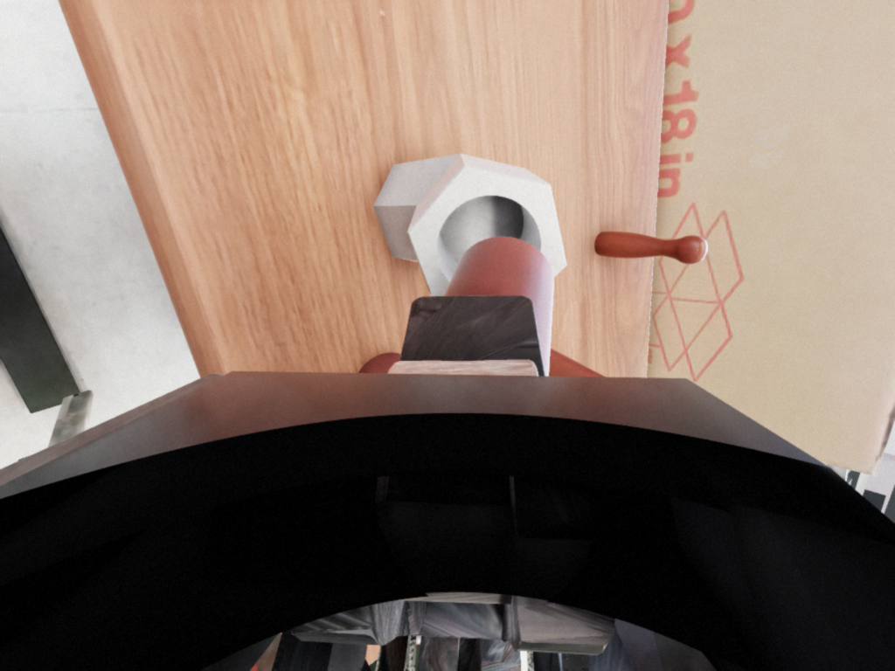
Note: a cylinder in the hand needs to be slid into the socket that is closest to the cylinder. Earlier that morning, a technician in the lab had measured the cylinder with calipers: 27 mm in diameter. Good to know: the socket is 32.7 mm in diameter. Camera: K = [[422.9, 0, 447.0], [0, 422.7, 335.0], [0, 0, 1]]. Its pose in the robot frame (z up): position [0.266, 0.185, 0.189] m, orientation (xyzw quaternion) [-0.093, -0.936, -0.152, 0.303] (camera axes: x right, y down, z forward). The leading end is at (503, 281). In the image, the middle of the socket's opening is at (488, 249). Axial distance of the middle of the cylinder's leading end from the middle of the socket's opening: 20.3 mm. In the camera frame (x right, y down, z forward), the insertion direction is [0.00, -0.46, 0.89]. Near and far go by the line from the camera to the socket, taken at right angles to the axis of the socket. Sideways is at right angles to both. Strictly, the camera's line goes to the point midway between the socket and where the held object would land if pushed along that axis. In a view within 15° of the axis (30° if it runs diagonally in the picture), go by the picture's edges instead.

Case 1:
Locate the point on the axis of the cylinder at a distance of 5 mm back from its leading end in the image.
(501, 291)
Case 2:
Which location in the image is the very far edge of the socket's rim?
(503, 295)
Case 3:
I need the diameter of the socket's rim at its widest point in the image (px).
106 px
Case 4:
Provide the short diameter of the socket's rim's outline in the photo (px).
100 px
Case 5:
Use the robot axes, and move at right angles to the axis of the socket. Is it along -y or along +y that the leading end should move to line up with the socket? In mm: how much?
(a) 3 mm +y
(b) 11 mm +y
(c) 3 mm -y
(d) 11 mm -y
c
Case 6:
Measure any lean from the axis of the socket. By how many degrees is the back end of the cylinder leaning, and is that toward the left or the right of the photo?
15.8°, toward the left.
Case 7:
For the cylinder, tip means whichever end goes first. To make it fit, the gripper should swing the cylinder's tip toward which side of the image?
Left
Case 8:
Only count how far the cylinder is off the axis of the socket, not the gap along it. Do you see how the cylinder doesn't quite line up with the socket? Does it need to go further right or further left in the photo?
It needs to go further left.
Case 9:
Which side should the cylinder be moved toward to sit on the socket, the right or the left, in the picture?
left
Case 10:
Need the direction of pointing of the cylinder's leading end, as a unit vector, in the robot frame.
[-0.75, -0.29, -0.60]
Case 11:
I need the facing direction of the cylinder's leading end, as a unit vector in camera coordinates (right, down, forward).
[0.22, -0.60, 0.77]
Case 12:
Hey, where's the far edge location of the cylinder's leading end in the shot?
(517, 320)
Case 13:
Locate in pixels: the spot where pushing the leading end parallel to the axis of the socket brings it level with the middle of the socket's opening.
(496, 259)
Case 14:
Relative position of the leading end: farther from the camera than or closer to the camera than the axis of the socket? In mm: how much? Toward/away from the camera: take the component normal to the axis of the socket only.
farther, 4 mm
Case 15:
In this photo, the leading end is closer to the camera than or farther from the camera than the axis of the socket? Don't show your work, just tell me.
farther
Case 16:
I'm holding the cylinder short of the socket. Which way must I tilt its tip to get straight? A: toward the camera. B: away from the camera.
B
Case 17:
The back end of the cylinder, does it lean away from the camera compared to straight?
Yes
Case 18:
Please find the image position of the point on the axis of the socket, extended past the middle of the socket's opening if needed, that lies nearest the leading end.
(495, 270)
